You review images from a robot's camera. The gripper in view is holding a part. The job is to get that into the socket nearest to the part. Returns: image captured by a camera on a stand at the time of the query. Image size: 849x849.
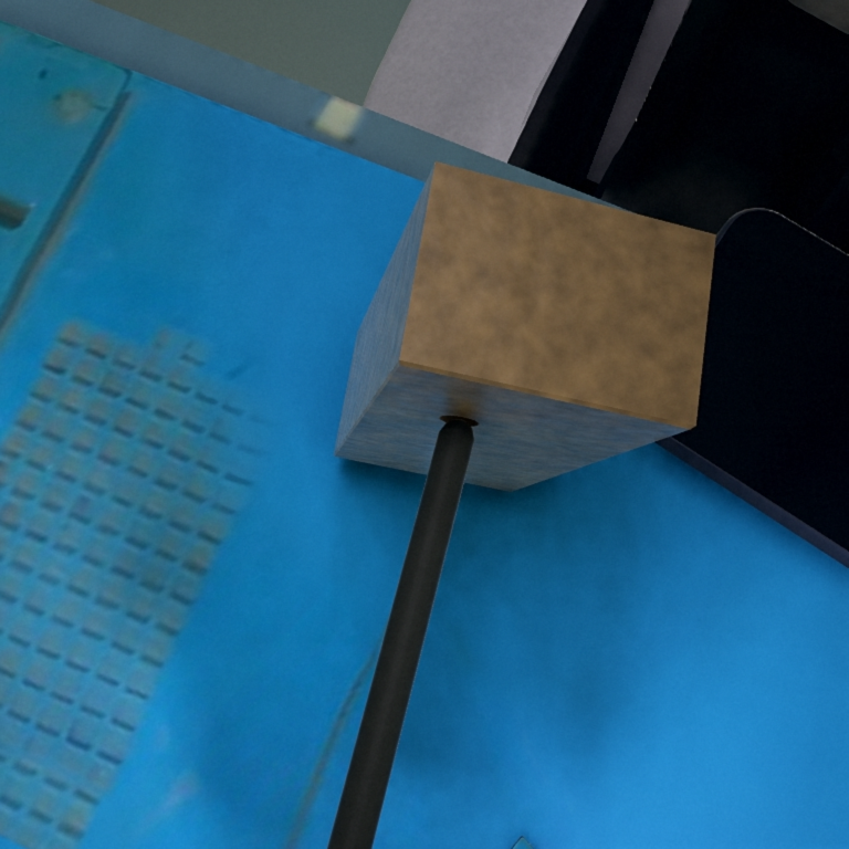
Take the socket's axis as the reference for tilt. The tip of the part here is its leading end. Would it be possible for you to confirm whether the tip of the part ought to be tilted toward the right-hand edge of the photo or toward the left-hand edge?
It ought to be tilted toward the left-hand edge.

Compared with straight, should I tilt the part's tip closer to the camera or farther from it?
Closer to the camera.

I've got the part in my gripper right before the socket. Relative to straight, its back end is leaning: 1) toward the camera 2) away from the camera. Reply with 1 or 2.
1

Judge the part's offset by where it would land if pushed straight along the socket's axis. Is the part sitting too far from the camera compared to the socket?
No

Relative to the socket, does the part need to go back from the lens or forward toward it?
Back from the lens, 2.3 mm.
